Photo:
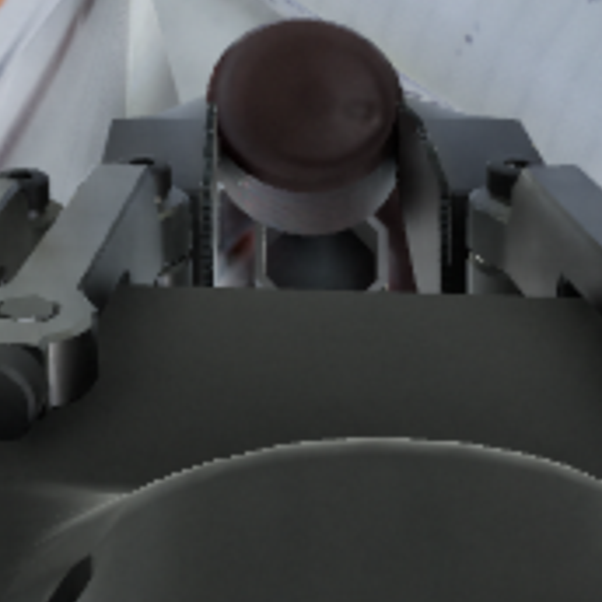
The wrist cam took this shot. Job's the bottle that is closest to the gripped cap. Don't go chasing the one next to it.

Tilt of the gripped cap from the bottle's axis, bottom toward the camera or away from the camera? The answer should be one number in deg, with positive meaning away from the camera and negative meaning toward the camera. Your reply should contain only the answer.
-7
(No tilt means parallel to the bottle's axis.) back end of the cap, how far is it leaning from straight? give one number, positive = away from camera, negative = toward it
+7°
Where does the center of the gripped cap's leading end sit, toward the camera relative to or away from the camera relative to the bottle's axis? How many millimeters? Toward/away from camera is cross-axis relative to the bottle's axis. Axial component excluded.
5 mm away
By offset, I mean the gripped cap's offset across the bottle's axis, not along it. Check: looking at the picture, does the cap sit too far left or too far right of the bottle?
Too far left
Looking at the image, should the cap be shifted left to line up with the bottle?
No
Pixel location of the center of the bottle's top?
(321, 252)
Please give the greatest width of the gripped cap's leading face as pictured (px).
191
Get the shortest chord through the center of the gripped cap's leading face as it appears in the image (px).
170
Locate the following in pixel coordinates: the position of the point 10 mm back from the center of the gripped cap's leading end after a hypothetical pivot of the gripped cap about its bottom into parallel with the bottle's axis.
(305, 123)
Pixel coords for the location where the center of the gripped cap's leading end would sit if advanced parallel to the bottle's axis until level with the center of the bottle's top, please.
(306, 220)
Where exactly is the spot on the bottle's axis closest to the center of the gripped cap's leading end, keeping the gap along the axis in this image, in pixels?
(322, 182)
